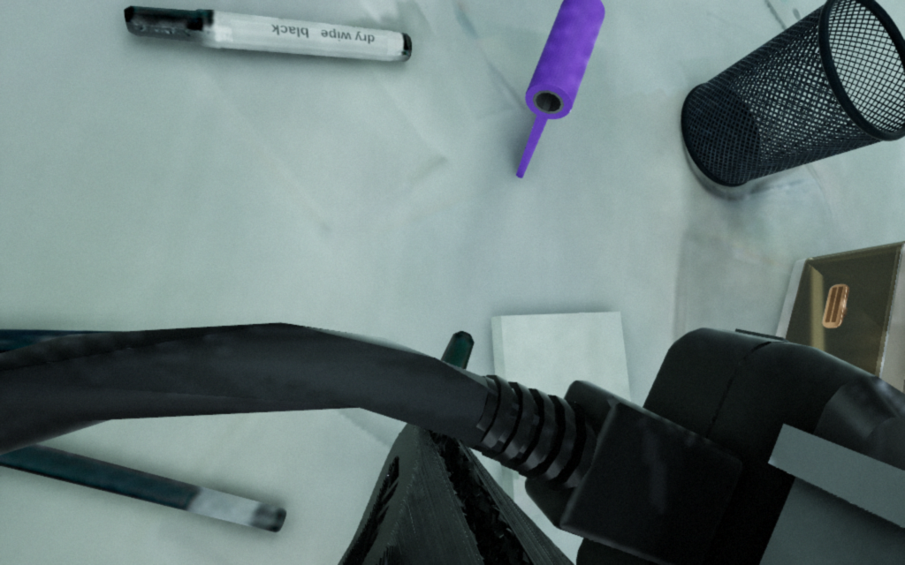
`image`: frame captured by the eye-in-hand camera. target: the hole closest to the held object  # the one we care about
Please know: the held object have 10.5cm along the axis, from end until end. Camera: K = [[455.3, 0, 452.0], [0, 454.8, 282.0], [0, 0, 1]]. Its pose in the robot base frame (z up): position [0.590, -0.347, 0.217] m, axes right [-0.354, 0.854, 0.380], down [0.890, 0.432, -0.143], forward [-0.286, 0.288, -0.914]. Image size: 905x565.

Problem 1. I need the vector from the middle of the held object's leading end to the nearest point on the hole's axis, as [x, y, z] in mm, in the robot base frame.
[0.0, 0.7, -6.3]

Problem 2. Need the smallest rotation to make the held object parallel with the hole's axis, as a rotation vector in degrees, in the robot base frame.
[0, 0, 1]

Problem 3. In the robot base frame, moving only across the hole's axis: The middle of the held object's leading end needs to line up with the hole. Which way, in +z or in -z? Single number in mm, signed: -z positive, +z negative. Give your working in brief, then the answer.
Move right ≈ -1.7 mm, along [0.00, 0.93, 0.36]
Move away from the camera ≈ 6.1 mm, along [0.00, 0.36, -0.93]
z: -1.7 × 0.36 + 6.1 × -0.93 = -6.3 mm
Final answer: +6.3

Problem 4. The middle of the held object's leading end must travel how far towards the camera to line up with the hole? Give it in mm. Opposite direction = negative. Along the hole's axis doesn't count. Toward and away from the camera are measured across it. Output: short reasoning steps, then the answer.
Leading end at x=465, y=333, hole at x=548, y=102
Gap along the axis ≈ 110.4 mm
Pushed straight in, it lands at x=555, y=94
Its miss has a component of 10.2 px towards the camera
Scale that way ≈ 1.67 px/mm
Offset = 10.2 / 1.67 = 6.1 mm
Final answer: -6.1

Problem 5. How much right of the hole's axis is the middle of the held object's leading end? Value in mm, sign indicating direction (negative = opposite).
+1.7

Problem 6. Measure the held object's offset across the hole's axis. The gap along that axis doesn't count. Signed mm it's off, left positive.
-1.7 mm
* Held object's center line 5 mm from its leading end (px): x=460, y=346
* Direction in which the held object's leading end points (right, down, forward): [0.36, -0.88, 0.30]
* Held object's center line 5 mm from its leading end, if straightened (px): x=460, y=346
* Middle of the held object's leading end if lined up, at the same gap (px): x=460, y=334
